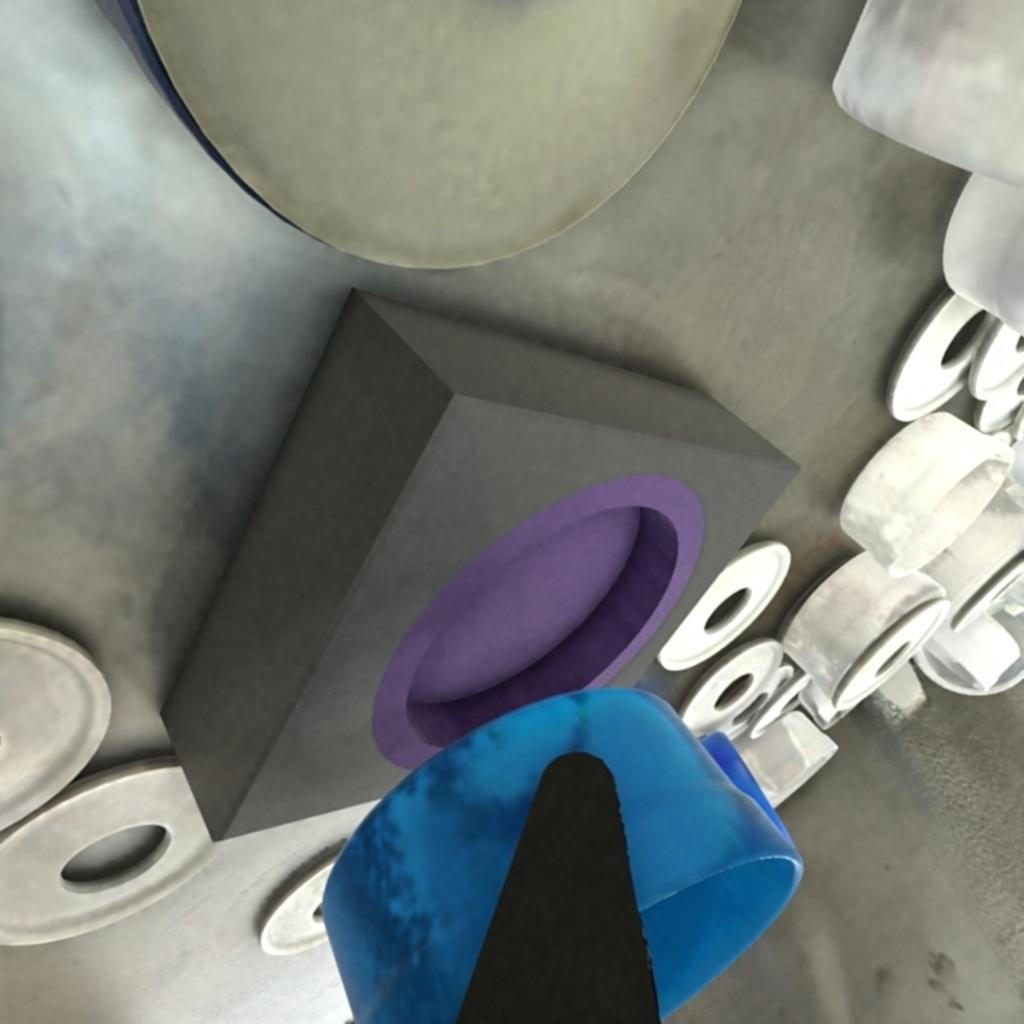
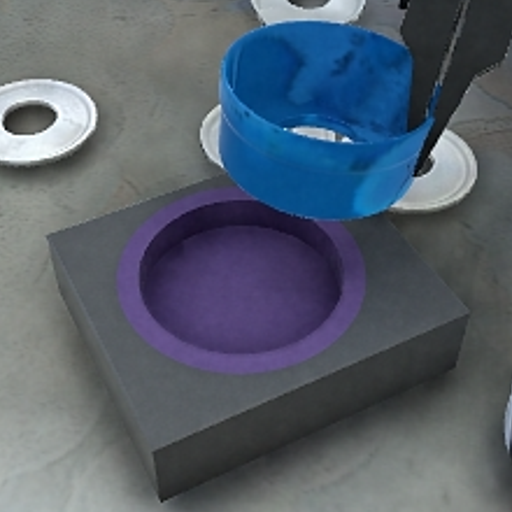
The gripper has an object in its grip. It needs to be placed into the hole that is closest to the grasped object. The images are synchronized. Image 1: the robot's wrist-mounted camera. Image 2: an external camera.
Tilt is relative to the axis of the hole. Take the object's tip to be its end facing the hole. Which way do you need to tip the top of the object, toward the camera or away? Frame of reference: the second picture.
toward
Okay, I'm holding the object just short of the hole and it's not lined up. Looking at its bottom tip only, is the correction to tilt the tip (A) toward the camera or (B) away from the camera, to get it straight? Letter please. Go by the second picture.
B
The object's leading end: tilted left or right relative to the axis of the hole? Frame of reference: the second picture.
Left
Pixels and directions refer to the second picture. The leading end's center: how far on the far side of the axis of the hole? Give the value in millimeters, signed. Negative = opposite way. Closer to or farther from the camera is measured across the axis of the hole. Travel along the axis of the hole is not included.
20
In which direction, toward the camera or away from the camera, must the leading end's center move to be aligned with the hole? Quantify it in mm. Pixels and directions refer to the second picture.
Toward, 20 mm
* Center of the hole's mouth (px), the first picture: x=551, y=635
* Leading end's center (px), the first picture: x=506, y=812
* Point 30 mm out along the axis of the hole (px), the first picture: x=657, y=763
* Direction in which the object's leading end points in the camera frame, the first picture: [-0.46, -0.61, 0.64]
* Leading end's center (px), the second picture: x=315, y=159
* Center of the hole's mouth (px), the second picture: x=241, y=271
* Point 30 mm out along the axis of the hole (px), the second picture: x=239, y=198
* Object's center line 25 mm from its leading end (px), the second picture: x=330, y=86
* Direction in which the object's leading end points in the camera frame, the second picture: [-0.09, 0.72, 0.69]
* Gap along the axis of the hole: 26 mm
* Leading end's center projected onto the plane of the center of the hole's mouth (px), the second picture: x=311, y=224
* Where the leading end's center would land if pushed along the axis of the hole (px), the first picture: x=417, y=679
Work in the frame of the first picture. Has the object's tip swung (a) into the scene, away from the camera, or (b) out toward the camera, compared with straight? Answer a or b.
a
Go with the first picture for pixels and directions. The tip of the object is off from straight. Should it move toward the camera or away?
toward
